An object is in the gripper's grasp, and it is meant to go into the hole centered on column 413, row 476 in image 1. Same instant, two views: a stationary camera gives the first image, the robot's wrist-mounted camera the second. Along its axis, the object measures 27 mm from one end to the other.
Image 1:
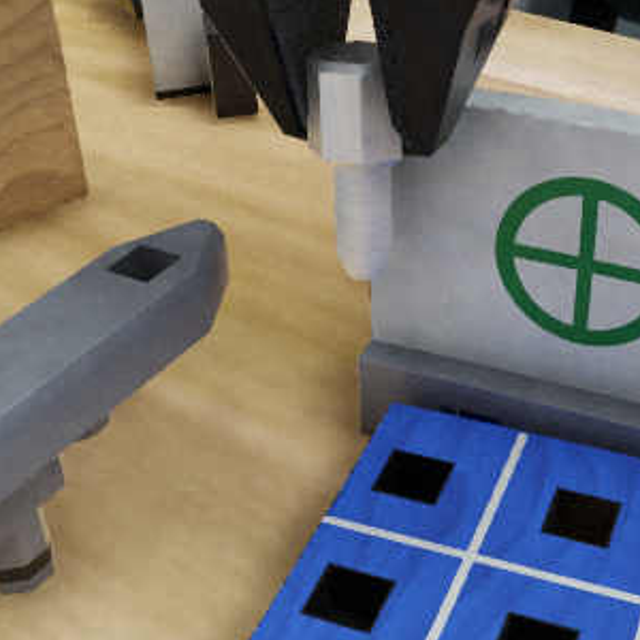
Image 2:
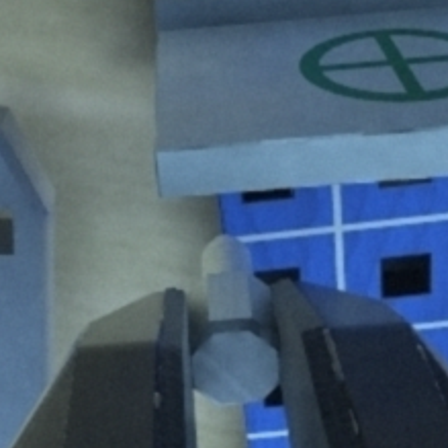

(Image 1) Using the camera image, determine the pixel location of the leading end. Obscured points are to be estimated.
(364, 273)
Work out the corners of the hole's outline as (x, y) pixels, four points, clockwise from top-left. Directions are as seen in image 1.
(395, 451), (452, 464), (433, 503), (373, 489)
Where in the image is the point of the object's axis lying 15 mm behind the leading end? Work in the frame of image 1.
(361, 154)
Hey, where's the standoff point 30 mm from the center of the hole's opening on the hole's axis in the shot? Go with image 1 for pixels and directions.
(413, 272)
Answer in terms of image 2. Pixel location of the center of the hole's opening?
(266, 178)
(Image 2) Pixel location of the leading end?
(225, 247)
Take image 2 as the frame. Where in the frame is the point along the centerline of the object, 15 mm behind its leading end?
(230, 307)
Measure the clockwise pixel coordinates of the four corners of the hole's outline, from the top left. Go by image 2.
(239, 159), (289, 153), (292, 196), (244, 202)
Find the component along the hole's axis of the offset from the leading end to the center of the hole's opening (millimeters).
25.9
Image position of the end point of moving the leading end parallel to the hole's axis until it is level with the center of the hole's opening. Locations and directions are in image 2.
(216, 159)
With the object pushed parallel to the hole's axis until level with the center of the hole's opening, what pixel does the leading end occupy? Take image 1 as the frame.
(370, 442)
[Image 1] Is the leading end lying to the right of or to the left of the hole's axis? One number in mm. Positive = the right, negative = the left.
-5.6
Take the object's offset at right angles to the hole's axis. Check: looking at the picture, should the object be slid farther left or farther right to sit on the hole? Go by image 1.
Farther right
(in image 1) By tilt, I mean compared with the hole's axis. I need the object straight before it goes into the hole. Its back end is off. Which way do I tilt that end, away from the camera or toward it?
Toward the camera.
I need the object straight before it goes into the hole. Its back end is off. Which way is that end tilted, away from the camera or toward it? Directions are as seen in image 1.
Away from the camera.
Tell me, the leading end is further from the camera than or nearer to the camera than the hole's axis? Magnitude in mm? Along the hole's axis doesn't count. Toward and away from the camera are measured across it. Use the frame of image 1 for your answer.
6.8 mm further
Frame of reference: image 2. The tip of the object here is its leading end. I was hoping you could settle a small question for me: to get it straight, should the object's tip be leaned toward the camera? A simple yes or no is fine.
Yes
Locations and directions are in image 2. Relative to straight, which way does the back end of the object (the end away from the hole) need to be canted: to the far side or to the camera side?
Far side
